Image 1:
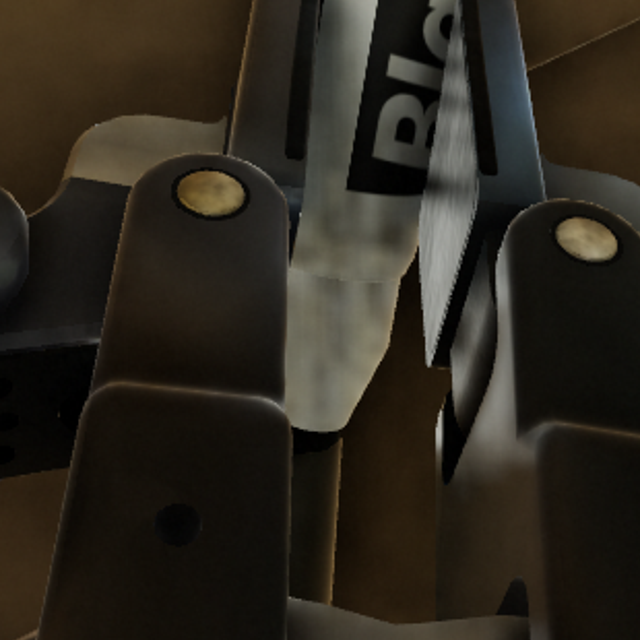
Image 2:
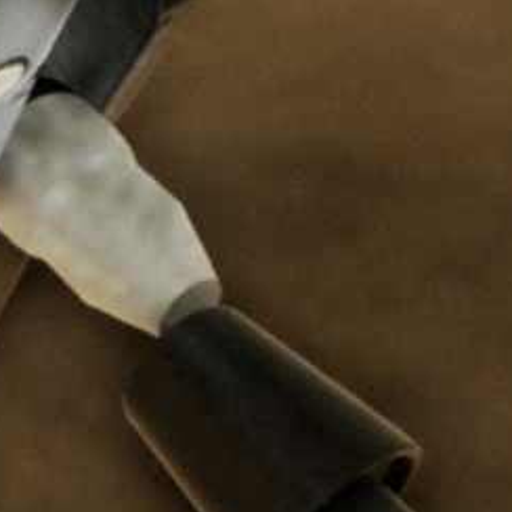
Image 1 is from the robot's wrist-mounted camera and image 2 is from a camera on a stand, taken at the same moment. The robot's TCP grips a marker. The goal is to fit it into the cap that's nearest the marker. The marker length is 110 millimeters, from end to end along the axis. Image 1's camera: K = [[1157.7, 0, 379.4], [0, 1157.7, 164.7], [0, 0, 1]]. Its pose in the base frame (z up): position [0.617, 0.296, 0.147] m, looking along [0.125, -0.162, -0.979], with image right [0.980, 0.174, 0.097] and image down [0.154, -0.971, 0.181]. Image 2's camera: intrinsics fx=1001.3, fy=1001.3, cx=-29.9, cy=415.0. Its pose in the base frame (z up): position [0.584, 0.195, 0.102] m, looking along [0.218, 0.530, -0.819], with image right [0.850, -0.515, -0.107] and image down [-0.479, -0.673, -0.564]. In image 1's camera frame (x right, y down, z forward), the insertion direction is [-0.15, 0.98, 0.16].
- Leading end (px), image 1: x=311, y=416
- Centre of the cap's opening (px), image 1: x=277, y=429
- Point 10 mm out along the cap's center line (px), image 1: x=289, y=348
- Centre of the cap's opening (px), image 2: x=182, y=365
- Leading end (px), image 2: x=190, y=310
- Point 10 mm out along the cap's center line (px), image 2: x=122, y=306
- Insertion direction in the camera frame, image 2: [0.53, 0.66, -0.53]
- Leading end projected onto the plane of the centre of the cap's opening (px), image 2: x=211, y=330
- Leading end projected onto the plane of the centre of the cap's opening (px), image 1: x=307, y=443
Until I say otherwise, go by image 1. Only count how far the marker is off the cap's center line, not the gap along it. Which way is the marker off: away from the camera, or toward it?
toward
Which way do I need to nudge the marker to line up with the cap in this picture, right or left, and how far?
Left, 3.7 mm
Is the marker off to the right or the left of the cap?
It's off to the right.
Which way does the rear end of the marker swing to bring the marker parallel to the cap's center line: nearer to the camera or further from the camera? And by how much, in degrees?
1° further
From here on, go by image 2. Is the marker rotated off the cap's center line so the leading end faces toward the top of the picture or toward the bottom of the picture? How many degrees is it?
1° down
